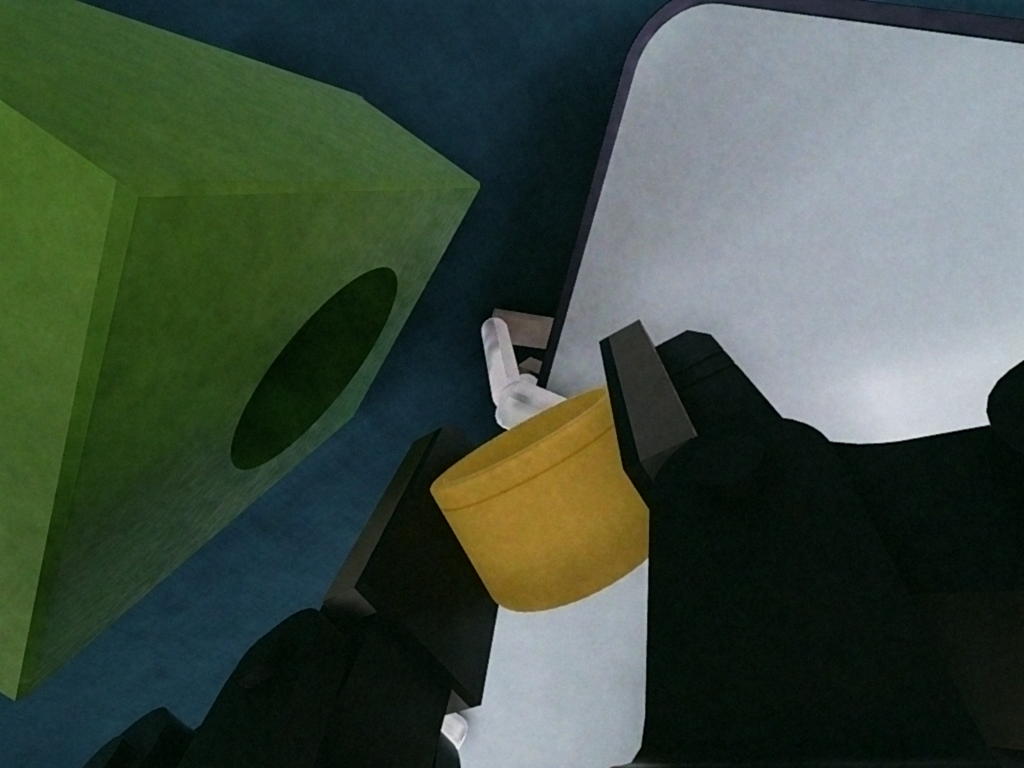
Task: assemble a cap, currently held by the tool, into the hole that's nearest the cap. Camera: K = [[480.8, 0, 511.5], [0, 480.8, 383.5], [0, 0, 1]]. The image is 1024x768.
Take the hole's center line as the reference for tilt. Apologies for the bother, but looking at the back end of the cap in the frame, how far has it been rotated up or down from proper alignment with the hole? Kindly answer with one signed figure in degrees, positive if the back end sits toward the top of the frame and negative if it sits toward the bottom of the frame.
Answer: -26.3°
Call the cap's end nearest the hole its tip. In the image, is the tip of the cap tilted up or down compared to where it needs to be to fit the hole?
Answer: up
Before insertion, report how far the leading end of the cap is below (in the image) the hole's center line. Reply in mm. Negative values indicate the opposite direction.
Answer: -8.4
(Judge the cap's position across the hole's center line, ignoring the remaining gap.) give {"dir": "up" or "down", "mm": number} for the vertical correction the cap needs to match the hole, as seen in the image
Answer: {"dir": "down", "mm": 8.4}
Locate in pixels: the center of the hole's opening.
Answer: [325, 368]
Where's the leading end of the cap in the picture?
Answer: [524, 432]
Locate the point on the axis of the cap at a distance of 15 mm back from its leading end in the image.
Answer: [574, 523]
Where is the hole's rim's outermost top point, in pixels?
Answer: [396, 274]
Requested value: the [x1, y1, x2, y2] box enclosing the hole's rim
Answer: [230, 267, 397, 469]
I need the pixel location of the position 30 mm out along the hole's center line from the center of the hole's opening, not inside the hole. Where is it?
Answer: [500, 488]
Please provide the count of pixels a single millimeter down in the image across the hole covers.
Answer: 7.2
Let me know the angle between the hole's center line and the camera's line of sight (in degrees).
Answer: 74.2 degrees
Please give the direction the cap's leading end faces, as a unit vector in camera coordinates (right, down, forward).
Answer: [-0.48, -0.88, -0.02]
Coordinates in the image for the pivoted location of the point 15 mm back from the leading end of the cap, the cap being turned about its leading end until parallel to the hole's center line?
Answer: [608, 491]
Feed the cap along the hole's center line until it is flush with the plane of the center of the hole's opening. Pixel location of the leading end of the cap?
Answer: [360, 319]
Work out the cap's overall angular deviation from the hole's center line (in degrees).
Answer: 26.4 degrees
